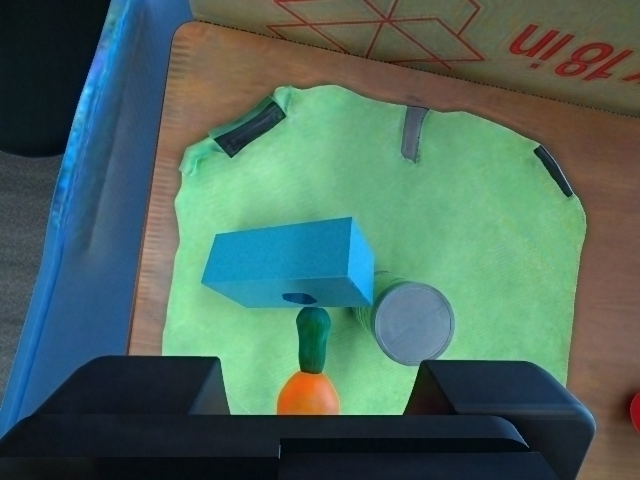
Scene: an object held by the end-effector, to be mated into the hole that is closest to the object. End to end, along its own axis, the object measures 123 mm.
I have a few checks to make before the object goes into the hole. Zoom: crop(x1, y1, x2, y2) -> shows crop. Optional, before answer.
crop(220, 260, 420, 460)
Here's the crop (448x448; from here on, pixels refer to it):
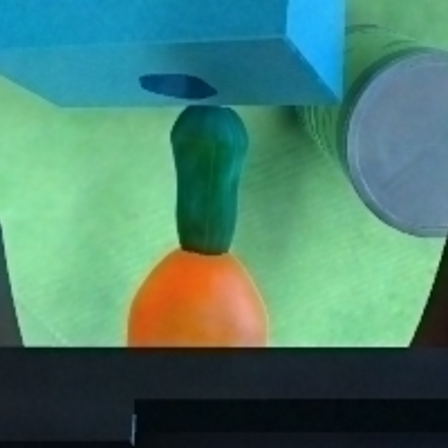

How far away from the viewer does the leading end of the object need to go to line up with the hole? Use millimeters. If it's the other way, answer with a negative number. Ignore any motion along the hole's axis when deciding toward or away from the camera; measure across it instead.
8.3

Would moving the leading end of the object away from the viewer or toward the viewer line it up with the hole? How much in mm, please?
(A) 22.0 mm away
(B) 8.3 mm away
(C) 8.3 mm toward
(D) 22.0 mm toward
B

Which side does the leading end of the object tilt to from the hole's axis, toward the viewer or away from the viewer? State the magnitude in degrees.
Toward, 15 deg

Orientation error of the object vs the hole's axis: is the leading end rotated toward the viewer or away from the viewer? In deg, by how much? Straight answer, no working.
Toward, 15 deg

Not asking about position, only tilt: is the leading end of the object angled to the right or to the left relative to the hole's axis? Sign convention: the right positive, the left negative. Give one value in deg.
-5

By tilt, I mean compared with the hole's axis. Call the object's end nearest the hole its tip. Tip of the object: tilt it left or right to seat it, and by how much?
Right by 5°
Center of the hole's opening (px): (178, 86)
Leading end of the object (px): (210, 105)
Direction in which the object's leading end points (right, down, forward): [0.05, -0.97, 0.22]
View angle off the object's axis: 89 deg
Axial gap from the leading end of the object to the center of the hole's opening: 5.7 mm
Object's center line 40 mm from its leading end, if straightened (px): (185, 306)
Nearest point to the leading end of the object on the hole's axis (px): (174, 110)
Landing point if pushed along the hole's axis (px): (213, 80)
